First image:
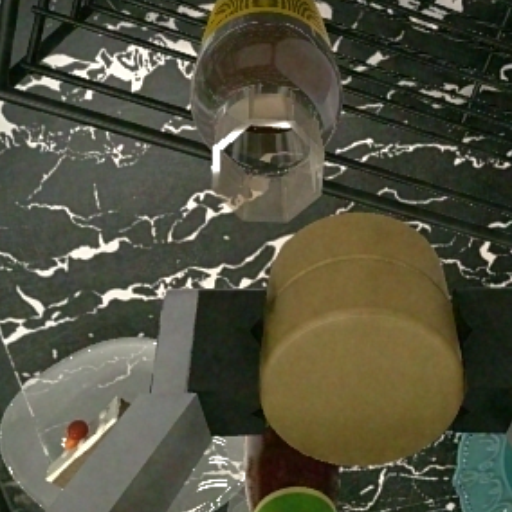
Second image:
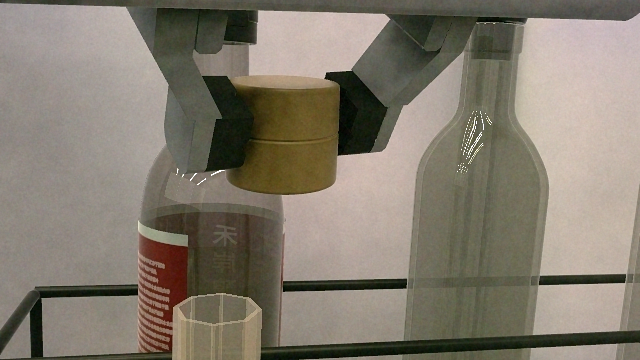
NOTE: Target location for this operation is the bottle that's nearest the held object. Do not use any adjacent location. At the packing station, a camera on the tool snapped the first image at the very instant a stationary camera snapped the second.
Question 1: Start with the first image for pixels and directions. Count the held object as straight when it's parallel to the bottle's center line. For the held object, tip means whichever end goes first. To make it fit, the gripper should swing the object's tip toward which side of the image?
Left
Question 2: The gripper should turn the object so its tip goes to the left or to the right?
So the tip goes to the left.
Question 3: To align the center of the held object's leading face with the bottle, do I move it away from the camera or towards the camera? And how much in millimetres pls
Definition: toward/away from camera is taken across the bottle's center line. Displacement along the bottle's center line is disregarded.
8 mm towards
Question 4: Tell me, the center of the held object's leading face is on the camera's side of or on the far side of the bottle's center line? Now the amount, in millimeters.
8 mm to the far side
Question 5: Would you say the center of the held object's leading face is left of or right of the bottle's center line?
right
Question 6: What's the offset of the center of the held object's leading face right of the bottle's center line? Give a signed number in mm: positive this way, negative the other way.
14
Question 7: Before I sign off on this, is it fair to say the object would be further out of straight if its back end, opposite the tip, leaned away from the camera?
Yes
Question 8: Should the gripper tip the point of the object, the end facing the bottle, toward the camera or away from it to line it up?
Away from it
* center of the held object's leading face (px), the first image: [356, 286]
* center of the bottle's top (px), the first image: [268, 172]
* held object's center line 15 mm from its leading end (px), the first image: [359, 343]
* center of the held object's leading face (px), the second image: [281, 179]
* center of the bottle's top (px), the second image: [217, 308]
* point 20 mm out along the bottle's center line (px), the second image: [219, 237]
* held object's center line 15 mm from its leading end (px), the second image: [282, 123]
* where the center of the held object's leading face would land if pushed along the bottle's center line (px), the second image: [275, 308]
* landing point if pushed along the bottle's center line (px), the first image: [338, 200]
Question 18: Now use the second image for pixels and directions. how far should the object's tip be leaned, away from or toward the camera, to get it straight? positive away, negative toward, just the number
-6.8°
